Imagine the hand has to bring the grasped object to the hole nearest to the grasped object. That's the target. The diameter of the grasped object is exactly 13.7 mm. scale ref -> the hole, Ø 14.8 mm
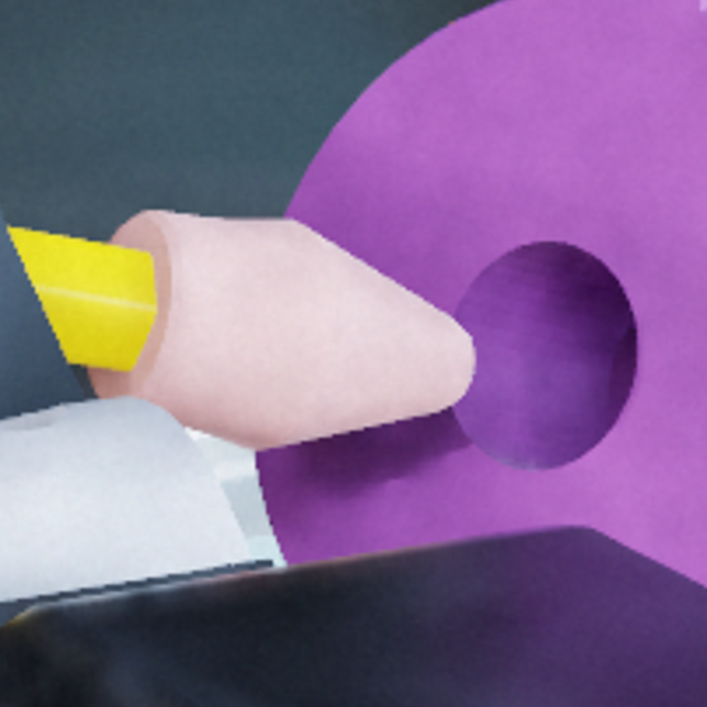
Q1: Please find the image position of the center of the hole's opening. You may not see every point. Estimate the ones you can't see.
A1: (538, 355)
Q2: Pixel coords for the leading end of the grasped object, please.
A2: (452, 365)
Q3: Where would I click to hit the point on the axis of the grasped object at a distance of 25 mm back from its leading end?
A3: (83, 302)
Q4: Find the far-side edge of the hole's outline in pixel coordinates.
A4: (447, 336)
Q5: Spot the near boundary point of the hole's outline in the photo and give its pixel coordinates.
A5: (635, 375)
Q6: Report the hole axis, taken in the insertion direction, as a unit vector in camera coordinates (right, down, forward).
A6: [0.62, 0.17, 0.77]
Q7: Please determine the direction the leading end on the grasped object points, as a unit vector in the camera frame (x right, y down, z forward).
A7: [0.86, 0.17, 0.48]
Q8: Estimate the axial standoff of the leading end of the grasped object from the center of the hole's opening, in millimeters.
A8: 9.9 mm
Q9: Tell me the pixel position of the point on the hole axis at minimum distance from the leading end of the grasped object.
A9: (449, 335)
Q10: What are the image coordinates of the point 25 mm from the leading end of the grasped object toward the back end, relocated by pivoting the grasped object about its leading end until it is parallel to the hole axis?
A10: (183, 310)
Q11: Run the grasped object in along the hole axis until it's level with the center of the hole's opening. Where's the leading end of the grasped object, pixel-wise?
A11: (541, 383)
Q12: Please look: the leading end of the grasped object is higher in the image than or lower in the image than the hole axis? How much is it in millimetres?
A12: lower, 1.7 mm
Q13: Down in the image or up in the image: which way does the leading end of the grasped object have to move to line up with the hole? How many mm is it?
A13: up, 1.7 mm
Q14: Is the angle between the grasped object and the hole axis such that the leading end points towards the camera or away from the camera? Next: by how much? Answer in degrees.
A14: towards, 21.4°
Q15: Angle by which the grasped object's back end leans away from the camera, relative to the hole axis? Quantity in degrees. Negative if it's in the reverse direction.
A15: 21.4
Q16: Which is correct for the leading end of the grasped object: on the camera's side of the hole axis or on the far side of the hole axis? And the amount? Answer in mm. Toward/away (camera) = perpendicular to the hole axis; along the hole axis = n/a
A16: camera's side, 0.6 mm
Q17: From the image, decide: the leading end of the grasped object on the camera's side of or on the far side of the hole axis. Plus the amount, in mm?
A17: camera's side, 0.6 mm
